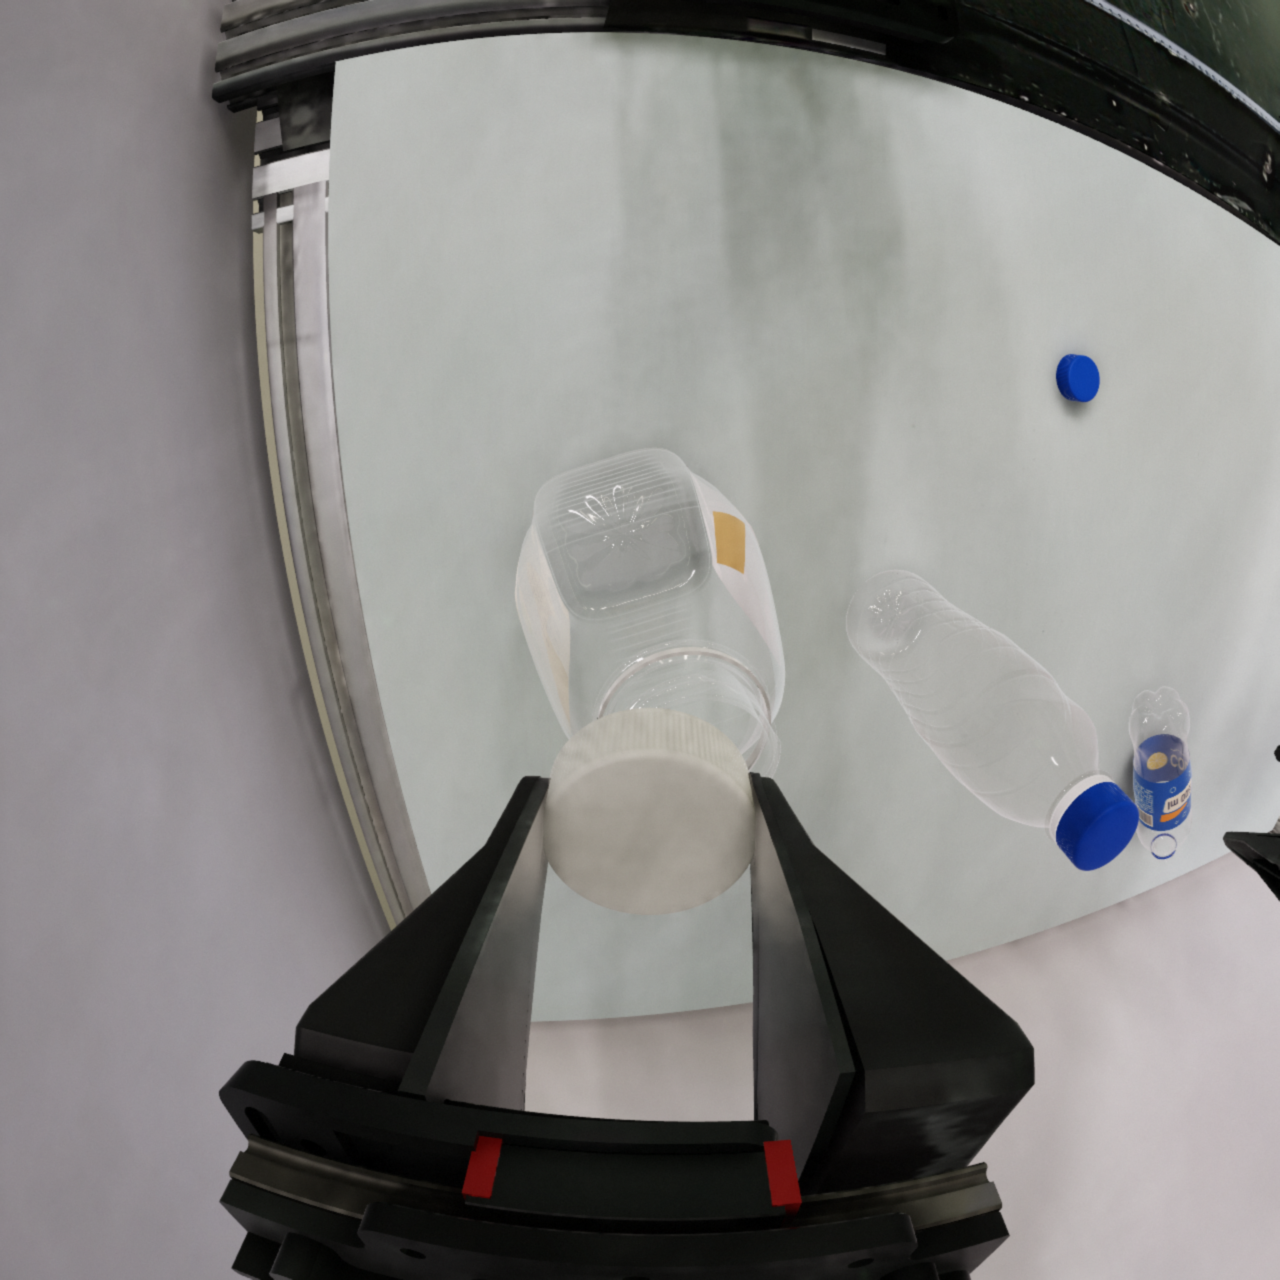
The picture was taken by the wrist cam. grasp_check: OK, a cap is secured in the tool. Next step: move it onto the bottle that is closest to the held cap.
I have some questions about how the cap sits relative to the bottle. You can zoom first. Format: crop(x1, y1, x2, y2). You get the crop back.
crop(360, 600, 760, 1000)
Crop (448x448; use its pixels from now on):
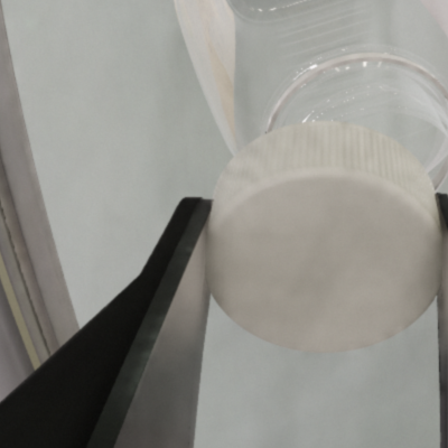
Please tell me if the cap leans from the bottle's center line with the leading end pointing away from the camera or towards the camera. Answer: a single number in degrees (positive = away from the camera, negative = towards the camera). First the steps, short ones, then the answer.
Leading end at (324, 219)
10 mm back along its center line: (324, 252)
If it were straight, that would be at (331, 252)
The difference has a component of 1.9 px towards the camera
At about 4.22 px/mm, that's 1.9 / 4.22 = 0.5 mm
Its tail end leans asin(0.5 / 10) = 3° that way, so its leading end points away from the camera
Answer: 3
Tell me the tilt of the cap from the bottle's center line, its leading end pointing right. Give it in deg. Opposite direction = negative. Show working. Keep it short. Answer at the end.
Leading end at (324, 219)
10 mm back along its center line: (324, 252)
If it were straight, that would be at (331, 252)
The difference has a component of 6.5 px left
At about 5.64 px/mm, that's 6.5 / 5.64 = 1.2 mm
Its tail end leans asin(1.2 / 10) = 7° that way, so its leading end points right
Answer: 7
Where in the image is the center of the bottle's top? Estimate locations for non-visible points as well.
(377, 189)
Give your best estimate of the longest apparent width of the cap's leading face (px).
226
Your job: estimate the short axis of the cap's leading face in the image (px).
180
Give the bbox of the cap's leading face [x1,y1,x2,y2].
[211, 120, 437, 301]
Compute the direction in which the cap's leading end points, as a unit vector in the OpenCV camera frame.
[0.02, -0.38, 0.92]
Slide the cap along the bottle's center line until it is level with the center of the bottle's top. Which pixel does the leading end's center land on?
(321, 201)
